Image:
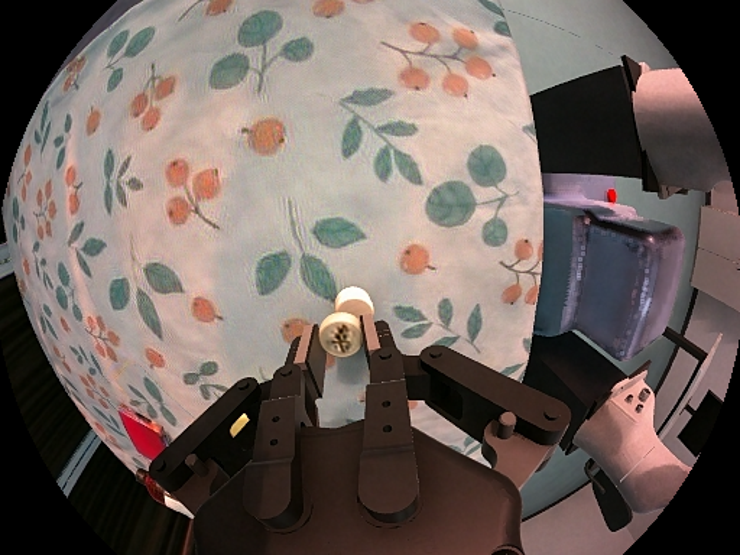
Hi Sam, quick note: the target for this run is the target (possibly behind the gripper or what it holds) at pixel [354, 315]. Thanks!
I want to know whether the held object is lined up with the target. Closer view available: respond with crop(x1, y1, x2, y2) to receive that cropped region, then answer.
crop(260, 260, 410, 410)
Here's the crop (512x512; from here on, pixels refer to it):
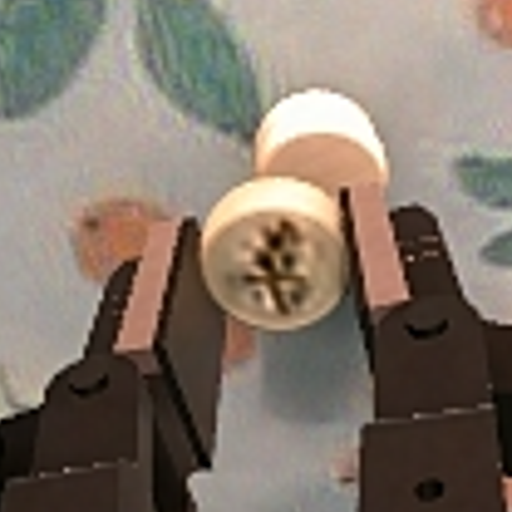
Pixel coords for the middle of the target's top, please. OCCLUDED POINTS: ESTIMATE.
(321, 187)
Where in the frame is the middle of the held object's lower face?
(278, 240)
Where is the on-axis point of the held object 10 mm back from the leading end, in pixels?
(277, 271)
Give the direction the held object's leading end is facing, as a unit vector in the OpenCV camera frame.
[-0.08, -0.29, 0.95]
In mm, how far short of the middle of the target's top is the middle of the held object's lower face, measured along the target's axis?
16.2 mm
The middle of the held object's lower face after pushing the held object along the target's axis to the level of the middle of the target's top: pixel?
(279, 195)
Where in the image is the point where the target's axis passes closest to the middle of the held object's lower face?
(324, 232)
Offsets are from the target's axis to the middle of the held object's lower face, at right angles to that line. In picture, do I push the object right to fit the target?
Yes
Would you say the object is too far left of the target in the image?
Yes
